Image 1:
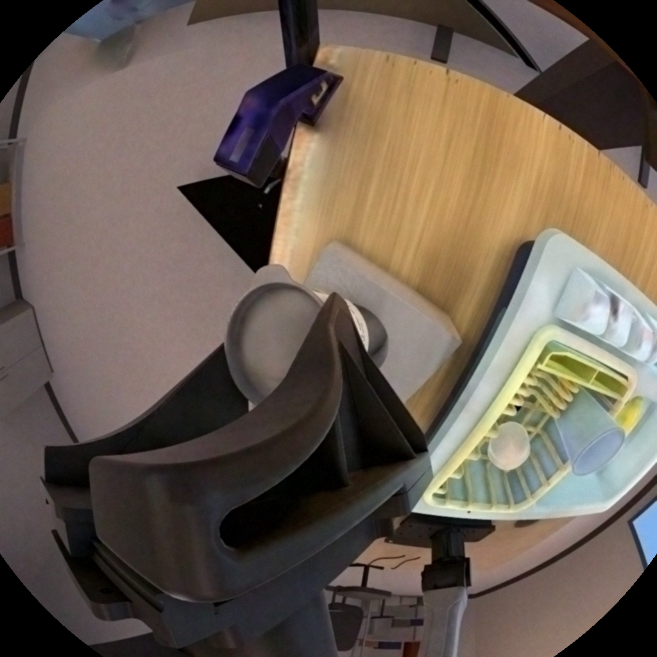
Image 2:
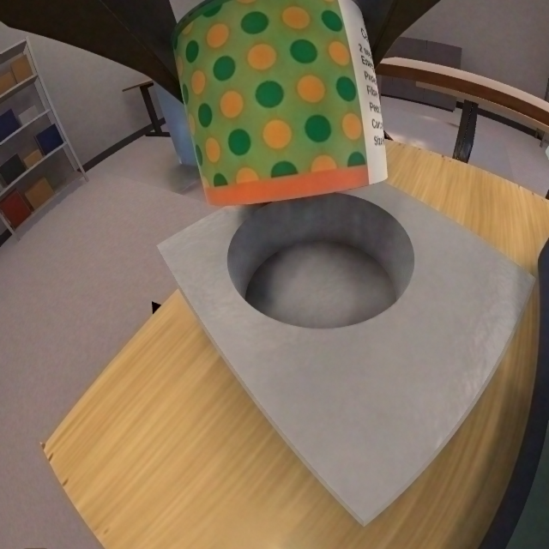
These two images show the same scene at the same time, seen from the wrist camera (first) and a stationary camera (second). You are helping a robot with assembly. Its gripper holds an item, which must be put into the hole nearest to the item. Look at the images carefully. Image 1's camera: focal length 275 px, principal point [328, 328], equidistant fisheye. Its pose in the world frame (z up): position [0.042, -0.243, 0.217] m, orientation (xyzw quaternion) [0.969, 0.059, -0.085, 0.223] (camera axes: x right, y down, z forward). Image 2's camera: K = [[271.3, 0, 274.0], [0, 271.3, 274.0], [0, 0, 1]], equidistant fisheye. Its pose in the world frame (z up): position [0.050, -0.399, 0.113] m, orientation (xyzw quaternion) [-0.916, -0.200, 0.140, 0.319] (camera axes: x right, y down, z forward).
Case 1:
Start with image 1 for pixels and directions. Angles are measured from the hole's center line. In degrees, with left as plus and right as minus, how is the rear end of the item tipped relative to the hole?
+18°
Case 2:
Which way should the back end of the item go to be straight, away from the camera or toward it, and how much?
Away from the camera, 17 degrees.
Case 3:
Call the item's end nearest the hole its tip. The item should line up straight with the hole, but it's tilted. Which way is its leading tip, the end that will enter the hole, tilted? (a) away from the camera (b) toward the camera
a
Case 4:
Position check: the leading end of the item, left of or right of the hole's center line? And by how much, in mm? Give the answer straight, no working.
left, 13.8 mm
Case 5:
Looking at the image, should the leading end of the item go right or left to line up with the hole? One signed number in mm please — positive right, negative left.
+13.8
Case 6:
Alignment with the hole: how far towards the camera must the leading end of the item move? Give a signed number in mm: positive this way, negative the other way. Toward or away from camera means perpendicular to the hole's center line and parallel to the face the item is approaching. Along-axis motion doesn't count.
-6.8
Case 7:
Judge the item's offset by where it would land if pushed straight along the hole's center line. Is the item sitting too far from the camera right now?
No
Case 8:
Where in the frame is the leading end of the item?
[322, 339]
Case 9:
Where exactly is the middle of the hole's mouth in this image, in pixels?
[343, 344]
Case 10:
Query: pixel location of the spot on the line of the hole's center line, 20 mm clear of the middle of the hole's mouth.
[338, 359]
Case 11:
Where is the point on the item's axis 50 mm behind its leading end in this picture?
[280, 347]
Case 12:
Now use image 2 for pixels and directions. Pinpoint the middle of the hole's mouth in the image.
[320, 243]
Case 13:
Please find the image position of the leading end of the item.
[296, 184]
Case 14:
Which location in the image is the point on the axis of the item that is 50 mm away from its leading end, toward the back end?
[270, 46]
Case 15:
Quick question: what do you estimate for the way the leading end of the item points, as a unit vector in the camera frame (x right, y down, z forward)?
[0.17, 0.90, 0.41]
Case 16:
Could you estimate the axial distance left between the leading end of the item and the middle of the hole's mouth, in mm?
15.1 mm
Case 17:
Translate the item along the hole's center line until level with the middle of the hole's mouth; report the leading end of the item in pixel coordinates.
[299, 218]
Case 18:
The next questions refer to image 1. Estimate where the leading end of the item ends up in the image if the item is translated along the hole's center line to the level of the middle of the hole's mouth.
[327, 329]
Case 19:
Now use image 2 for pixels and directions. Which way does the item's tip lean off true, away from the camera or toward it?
Toward
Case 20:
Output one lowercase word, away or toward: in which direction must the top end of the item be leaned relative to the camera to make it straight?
toward
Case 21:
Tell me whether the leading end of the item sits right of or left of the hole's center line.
left
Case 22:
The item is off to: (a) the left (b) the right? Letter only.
a
